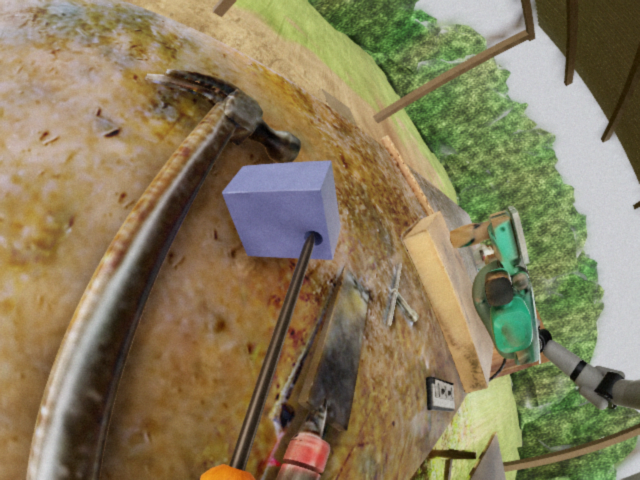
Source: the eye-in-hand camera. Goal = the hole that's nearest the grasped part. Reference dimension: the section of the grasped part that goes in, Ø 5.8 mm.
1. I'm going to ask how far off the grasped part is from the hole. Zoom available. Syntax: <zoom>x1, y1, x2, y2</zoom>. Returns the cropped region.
<zoom>280, 160, 380, 260</zoom>
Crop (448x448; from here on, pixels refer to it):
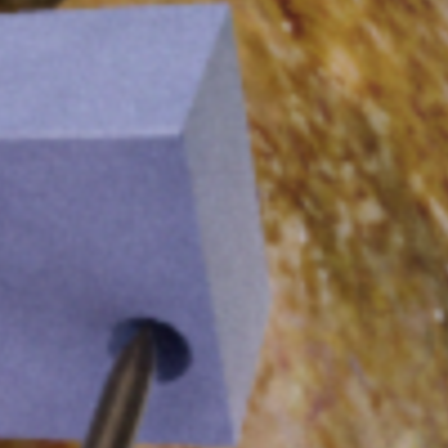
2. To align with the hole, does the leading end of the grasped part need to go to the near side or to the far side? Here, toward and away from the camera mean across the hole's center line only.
Far side
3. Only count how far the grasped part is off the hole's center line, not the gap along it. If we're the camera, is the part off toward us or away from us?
toward us
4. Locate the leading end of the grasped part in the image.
(147, 326)
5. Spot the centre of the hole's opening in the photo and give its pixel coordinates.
(148, 350)
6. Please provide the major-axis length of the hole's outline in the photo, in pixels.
88
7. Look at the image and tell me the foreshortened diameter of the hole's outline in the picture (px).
63
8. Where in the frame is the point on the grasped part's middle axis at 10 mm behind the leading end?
(130, 380)
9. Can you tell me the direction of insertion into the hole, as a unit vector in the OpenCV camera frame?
[0.20, -0.67, 0.72]
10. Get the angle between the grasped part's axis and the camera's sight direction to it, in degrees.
43
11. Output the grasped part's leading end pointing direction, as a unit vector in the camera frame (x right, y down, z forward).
[0.20, -0.67, 0.72]
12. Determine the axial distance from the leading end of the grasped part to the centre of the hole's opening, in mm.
0.7
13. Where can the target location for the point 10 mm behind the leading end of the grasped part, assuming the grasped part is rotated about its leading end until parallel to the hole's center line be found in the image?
(129, 380)
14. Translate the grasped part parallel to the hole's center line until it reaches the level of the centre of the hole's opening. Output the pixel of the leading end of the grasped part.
(148, 323)
